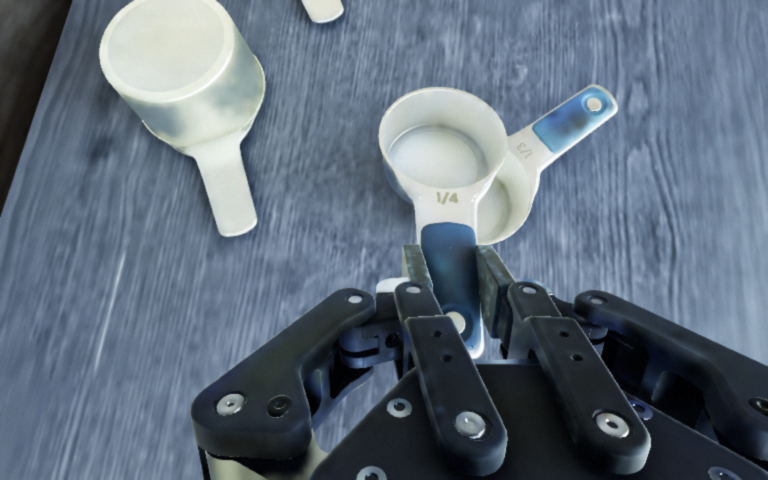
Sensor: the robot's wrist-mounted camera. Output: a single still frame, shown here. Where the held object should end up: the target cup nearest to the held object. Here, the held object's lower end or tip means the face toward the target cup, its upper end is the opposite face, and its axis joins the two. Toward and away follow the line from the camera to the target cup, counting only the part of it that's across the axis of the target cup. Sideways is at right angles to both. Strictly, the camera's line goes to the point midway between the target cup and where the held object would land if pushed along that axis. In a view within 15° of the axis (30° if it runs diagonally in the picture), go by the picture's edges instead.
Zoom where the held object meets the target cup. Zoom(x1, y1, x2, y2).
zoom(310, 80, 620, 390)
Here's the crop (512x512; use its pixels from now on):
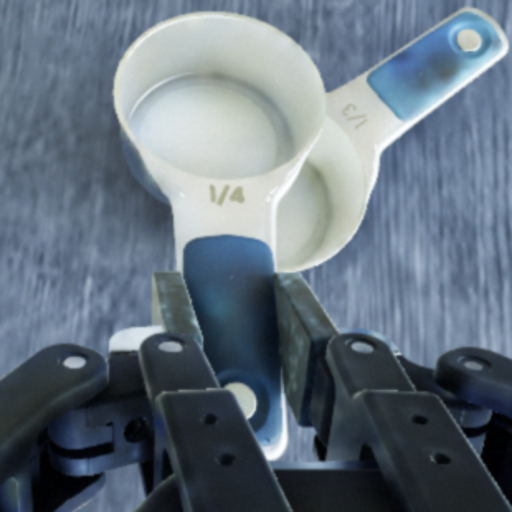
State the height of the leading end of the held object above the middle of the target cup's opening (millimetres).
18
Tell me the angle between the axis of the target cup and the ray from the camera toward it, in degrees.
24
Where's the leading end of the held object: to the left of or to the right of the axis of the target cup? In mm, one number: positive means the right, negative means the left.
-24
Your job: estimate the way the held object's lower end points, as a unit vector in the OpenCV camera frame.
[-0.02, 0.41, 0.91]
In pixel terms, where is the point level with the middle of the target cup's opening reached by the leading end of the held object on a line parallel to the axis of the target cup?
(201, 164)
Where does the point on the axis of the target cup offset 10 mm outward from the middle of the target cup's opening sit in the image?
(279, 168)
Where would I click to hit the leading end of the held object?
(207, 142)
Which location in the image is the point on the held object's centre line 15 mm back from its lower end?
(214, 113)
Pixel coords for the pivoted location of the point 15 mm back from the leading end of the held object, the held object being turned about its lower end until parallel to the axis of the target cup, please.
(213, 121)
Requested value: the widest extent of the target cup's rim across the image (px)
185
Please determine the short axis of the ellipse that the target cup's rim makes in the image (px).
170
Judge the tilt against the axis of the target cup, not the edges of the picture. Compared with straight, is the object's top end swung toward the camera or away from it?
The top end is swung away from the camera.
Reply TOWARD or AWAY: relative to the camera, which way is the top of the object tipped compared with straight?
AWAY
